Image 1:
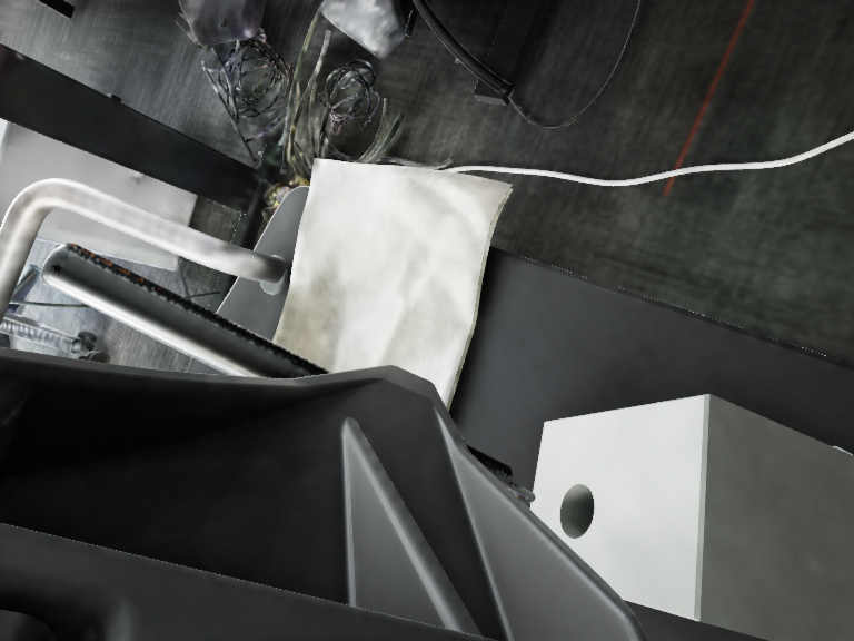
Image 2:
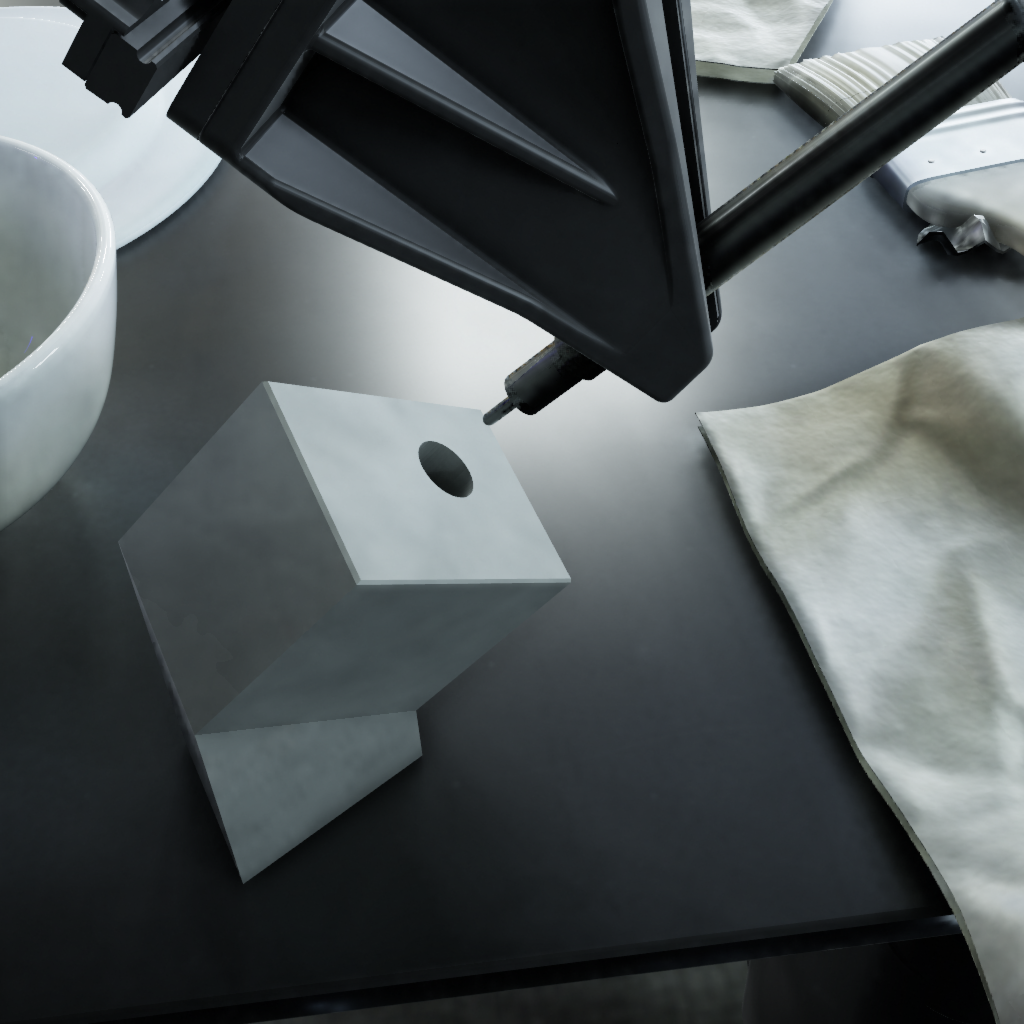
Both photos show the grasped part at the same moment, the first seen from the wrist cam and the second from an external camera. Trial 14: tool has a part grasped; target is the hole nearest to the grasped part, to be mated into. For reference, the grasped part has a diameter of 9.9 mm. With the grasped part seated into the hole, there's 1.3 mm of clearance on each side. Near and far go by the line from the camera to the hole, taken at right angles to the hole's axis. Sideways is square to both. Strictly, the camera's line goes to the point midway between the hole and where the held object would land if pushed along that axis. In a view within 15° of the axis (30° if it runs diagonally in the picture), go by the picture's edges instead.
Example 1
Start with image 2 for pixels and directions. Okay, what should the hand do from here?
Swing the part's tail end 6° toward the top of the picture and 5° away from the viewer, pivoting on its leading end. Shift the part 1.3 mm toward the bottom of the picture and 0.9 mm away from the viewer. Then slide it straight in.
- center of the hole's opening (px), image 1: (576, 510)
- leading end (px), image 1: (534, 499)
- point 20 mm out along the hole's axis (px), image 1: (503, 487)
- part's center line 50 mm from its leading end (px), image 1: (337, 401)
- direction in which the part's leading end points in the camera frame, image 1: [0.85, 0.48, 0.24]
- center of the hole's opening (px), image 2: (446, 469)
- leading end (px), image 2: (484, 422)
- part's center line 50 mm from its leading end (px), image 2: (704, 257)
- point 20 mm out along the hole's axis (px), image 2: (519, 399)
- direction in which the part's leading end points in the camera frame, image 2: [-0.68, 0.47, 0.56]
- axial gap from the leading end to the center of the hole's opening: 12.6 mm
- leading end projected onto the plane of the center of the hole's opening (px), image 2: (439, 465)
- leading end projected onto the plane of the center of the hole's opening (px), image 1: (580, 513)
